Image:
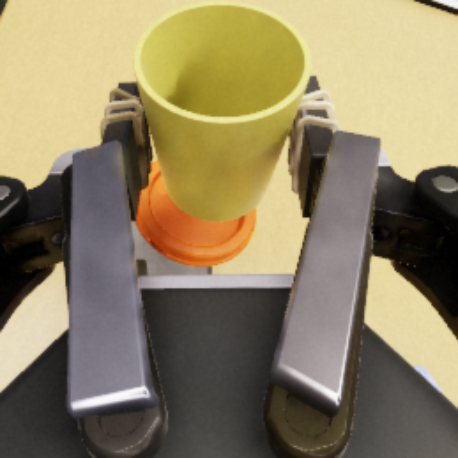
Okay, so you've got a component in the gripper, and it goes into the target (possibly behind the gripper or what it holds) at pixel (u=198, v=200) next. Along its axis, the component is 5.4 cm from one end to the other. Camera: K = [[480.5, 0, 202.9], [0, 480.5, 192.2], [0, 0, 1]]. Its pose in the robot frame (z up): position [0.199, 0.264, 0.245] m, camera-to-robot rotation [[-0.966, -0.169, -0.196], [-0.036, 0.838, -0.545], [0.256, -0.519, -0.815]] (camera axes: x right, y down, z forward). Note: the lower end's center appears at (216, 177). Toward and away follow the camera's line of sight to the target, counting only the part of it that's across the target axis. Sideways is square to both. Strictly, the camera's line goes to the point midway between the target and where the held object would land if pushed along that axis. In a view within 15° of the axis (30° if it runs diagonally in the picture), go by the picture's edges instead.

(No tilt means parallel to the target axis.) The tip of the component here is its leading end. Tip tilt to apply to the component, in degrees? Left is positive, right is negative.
+13.6°

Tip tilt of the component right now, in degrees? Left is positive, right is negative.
-13.6°

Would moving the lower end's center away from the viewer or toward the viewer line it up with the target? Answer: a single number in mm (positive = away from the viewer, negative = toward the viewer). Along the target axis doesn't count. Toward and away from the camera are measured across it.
5.7

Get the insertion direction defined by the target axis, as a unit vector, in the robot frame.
[0.00, 0.00, -1.00]

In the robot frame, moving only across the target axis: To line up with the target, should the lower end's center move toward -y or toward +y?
-y

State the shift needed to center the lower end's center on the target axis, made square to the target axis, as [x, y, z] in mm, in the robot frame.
[-0.1, -6.0, 0.0]
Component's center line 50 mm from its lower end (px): (221, 66)
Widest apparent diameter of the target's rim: 99 px
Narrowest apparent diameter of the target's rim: 81 px
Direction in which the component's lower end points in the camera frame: [-0.01, 0.55, 0.84]
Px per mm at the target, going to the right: 2.5
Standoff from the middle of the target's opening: 26.0 mm
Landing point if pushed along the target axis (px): (197, 213)
